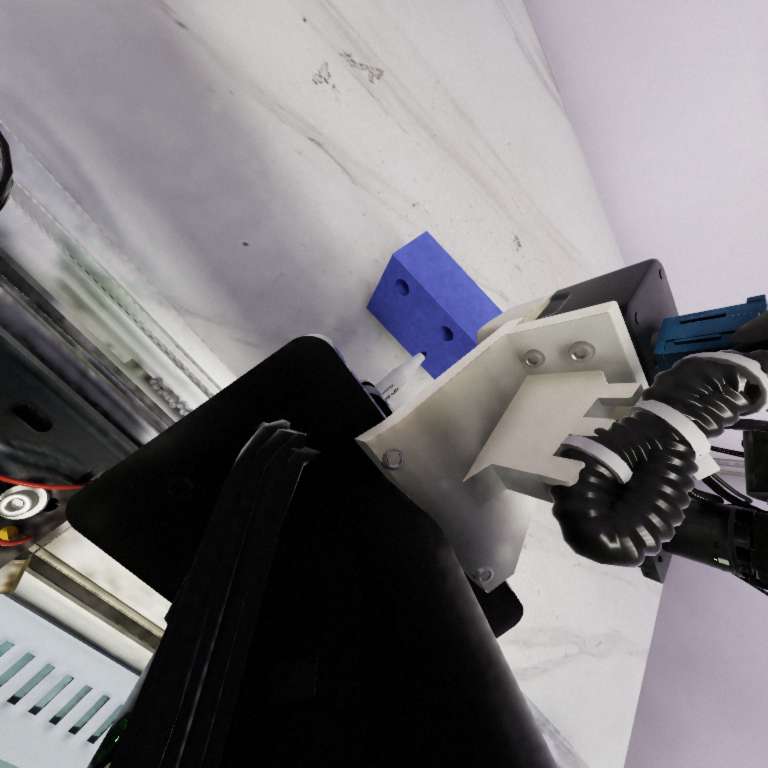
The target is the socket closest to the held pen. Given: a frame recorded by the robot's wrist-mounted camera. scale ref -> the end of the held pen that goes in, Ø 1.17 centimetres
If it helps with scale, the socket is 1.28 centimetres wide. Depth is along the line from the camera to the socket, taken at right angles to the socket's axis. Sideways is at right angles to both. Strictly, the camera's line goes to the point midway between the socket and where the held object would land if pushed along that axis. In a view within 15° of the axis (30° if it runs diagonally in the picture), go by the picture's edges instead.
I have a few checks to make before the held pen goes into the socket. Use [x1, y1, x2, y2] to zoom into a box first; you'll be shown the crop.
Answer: [370, 310, 470, 410]
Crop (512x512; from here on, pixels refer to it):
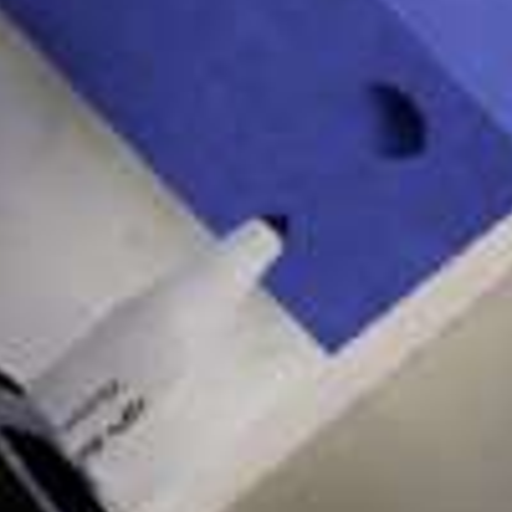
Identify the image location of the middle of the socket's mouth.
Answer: (385, 120)
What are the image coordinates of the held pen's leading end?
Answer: (289, 214)
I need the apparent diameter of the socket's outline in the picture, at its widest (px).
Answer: 91 px
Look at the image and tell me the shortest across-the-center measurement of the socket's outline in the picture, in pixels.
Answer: 63 px
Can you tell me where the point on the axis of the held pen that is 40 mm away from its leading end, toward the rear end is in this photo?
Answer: (80, 401)
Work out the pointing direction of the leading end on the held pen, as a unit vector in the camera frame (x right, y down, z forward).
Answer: [0.71, -0.63, 0.32]
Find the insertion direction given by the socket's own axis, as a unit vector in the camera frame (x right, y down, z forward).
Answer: [0.65, -0.63, 0.43]
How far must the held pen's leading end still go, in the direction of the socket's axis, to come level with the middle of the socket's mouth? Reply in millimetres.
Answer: 21.4 mm
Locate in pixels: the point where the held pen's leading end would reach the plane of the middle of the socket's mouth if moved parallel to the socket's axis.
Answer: (376, 126)
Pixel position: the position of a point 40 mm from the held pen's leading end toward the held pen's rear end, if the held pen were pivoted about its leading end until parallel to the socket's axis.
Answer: (101, 403)
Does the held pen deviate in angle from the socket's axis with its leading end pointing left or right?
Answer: Right
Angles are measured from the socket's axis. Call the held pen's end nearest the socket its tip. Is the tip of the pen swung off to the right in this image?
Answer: Yes.
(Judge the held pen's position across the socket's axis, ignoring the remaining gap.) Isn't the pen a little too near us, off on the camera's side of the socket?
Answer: No
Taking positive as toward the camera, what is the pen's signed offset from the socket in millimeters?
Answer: -2.1 mm
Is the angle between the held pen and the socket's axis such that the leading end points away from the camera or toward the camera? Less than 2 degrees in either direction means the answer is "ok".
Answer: Toward
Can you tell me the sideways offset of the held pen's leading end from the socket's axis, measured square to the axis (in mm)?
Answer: 2.1 mm
